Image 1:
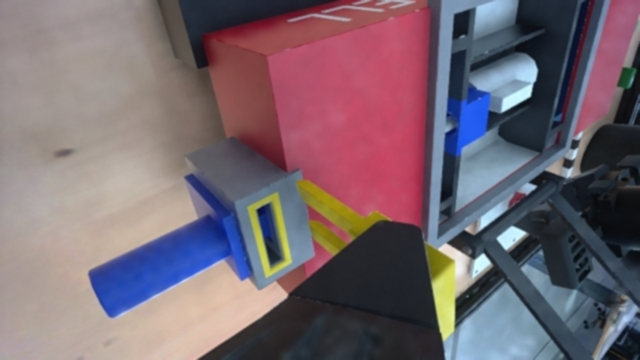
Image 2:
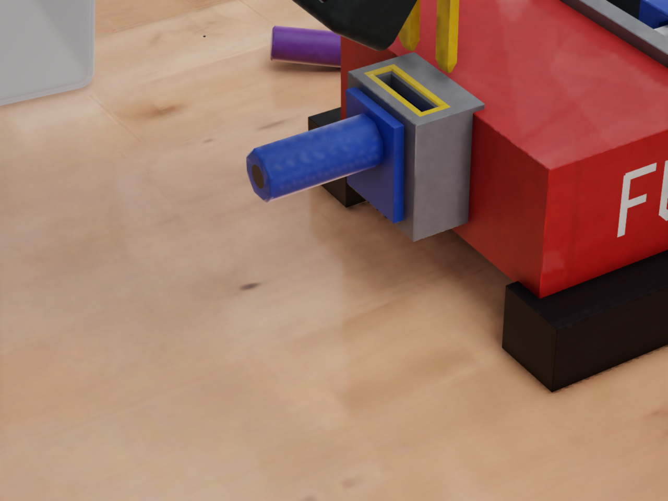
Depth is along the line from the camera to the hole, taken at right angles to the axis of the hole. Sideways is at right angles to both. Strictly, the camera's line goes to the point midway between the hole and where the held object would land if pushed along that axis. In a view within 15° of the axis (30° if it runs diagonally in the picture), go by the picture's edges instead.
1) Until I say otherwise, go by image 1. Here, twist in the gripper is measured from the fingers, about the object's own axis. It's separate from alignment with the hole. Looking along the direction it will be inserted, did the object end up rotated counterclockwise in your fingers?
Yes
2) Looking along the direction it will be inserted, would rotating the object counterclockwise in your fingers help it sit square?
No
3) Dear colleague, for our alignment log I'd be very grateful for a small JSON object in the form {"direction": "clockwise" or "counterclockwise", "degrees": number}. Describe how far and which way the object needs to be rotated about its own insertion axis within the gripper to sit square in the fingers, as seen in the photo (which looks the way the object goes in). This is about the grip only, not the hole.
{"direction": "clockwise", "degrees": 5}
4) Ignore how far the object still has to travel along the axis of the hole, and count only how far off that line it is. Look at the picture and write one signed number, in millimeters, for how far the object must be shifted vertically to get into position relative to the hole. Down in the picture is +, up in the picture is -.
+16 mm
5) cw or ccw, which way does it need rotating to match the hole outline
cw
